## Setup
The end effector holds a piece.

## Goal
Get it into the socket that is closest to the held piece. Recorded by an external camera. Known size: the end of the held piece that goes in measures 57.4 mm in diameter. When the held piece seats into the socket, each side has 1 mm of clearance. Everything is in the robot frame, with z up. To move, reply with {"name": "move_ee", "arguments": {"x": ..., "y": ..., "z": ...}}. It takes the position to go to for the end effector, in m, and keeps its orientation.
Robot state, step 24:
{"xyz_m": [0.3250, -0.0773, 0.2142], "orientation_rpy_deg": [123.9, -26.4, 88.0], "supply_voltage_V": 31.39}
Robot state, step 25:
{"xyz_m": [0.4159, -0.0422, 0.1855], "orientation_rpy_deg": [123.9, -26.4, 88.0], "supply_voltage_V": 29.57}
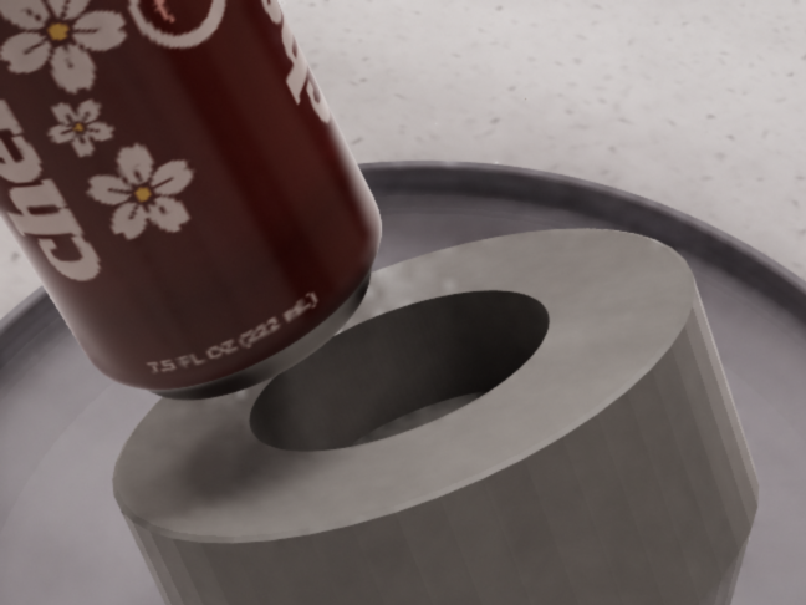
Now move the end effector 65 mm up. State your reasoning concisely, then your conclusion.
Now at [0.4159, -0.0422, 0.1855]
Move by [0.0000, 0.0000, 0.0650]
x: 0.4159 + 0.0000 = 0.4159
y: -0.0422 + 0.0000 = -0.0422
z: 0.1855 + 0.0650 = 0.2505
Answer: {"name": "move_ee", "arguments": {"x": 0.4159, "y": -0.0422, "z": 0.2505}}
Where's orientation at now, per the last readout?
[123.9, -26.4, 88.0]
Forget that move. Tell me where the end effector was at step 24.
[0.3250, -0.0773, 0.2142]
